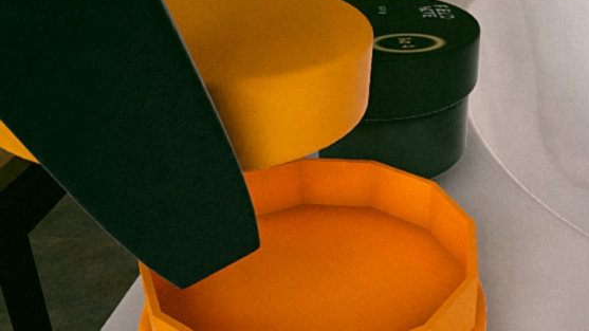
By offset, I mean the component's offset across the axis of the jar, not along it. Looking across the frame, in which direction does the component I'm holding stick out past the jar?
To the left.
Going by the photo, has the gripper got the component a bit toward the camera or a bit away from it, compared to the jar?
A bit away from the camera, 18.5 mm.
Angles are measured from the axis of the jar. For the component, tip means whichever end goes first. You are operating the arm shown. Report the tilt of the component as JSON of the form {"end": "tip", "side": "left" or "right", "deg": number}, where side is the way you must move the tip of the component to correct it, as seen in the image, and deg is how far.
{"end": "tip", "side": "right", "deg": 5.4}
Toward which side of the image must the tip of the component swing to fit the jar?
Right
